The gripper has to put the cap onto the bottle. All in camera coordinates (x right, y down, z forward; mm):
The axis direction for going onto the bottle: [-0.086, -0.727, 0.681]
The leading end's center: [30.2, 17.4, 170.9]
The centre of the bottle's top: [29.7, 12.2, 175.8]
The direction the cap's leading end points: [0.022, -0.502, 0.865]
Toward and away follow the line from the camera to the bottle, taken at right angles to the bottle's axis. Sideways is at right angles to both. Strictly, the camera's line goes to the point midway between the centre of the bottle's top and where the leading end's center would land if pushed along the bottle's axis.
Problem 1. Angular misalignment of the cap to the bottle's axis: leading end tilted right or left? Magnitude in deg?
1° right
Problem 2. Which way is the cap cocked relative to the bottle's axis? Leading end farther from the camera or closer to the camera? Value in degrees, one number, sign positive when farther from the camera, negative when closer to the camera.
18
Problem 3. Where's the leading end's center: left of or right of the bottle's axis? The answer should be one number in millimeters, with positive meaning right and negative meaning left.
-0.1
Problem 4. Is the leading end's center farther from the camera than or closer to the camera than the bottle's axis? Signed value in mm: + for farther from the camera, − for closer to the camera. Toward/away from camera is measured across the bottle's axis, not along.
-0.1
